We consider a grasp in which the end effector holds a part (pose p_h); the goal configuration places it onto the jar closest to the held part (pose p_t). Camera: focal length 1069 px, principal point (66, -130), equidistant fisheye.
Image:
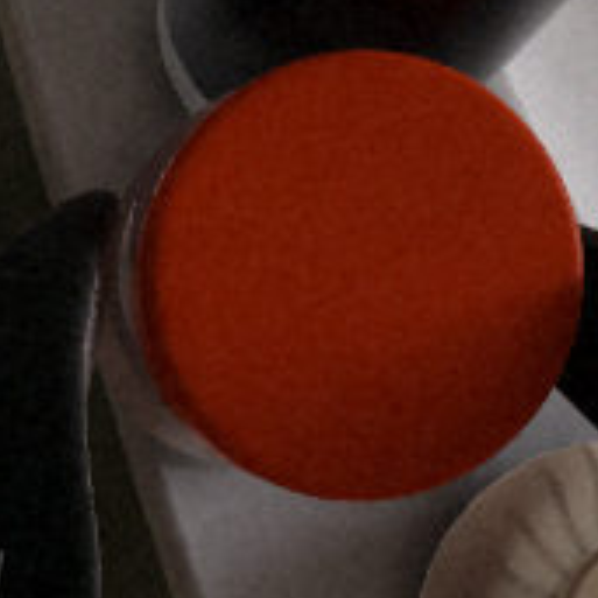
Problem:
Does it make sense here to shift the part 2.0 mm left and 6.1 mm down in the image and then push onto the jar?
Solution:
Not yet. That move goes the wrong way. Tilt the part's tail end 2° right and 7° up in the image, pivoting on its leading end. Shift the part 2.0 mm left and 6.1 mm up in the image. Then slide it straight on.
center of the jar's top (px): (314, 247)
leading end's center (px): (340, 284)
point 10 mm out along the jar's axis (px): (334, 228)
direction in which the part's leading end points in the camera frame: [-0.01, 0.46, 0.89]
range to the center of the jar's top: 14.9 cm
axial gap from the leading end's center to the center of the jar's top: 3.7 mm
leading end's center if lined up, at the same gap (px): (321, 240)
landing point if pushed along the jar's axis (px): (332, 290)
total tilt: 7°
